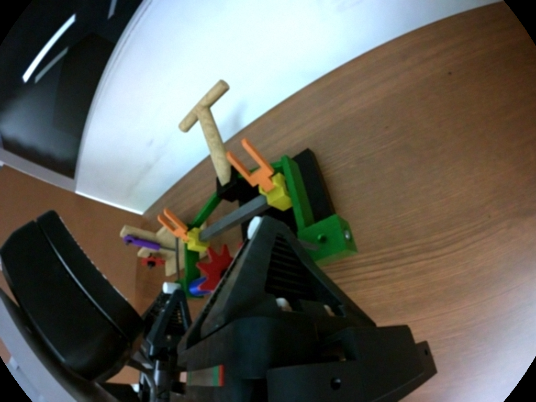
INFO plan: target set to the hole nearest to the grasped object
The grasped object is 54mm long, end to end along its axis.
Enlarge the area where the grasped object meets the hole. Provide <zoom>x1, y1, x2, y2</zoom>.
<zoom>260, 190, 360, 290</zoom>
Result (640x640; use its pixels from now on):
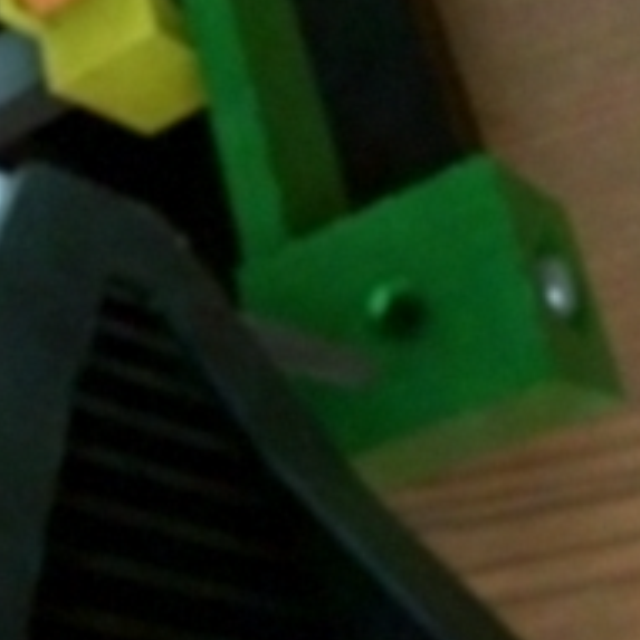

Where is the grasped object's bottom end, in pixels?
[378, 375]

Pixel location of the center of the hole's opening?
[399, 314]

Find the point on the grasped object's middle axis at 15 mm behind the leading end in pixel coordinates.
[279, 345]

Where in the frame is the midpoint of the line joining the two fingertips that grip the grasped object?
[24, 254]

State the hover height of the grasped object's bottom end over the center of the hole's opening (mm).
3.9 mm

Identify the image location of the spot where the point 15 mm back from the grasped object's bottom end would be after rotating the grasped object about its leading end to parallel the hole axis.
[314, 358]

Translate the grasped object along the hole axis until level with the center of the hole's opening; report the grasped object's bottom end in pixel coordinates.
[393, 379]

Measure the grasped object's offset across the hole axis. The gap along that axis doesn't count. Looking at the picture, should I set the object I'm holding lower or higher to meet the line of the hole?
higher

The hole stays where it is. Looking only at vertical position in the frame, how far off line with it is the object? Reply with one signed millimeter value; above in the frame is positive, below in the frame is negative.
-7.4 mm

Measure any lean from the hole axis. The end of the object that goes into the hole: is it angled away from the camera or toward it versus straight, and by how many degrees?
Toward the camera, 20°

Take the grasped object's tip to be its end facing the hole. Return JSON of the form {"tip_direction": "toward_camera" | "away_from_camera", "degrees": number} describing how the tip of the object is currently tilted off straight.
{"tip_direction": "toward_camera", "degrees": 20}

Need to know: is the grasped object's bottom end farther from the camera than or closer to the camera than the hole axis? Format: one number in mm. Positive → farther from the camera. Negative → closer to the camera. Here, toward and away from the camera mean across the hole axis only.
-1.9

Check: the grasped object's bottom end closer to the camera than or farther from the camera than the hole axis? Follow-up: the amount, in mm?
closer, 1.9 mm
